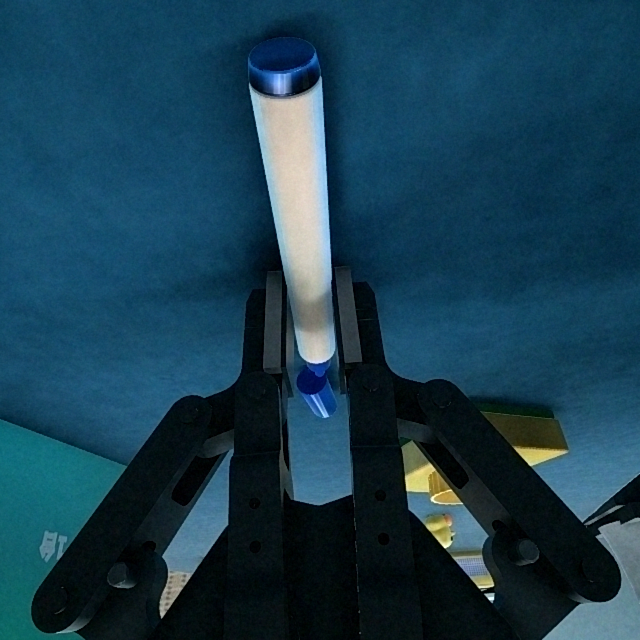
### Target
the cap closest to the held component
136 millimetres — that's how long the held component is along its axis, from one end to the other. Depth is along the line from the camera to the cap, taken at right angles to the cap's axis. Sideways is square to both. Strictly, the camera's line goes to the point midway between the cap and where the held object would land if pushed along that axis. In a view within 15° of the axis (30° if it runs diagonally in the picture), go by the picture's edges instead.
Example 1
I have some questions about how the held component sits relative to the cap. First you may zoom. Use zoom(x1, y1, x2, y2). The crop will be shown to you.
zoom(280, 320, 380, 420)
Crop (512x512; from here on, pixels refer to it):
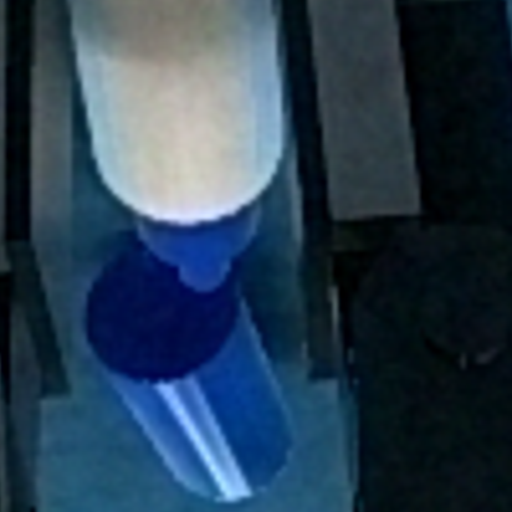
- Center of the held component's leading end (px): [204, 270]
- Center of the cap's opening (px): [161, 309]
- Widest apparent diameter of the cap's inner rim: 149 px
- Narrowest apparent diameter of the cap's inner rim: 130 px
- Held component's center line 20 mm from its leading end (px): [190, 155]
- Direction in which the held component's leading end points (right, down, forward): [0.05, 0.55, 0.83]
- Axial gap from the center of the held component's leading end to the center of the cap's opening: 6.5 mm
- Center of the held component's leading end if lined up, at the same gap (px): [144, 277]

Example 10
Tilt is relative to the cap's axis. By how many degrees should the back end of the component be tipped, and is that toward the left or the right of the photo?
8°, toward the left.

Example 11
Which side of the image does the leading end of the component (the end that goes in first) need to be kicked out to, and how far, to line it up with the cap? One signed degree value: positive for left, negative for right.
-8°

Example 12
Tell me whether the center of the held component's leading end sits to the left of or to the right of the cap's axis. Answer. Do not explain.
Right
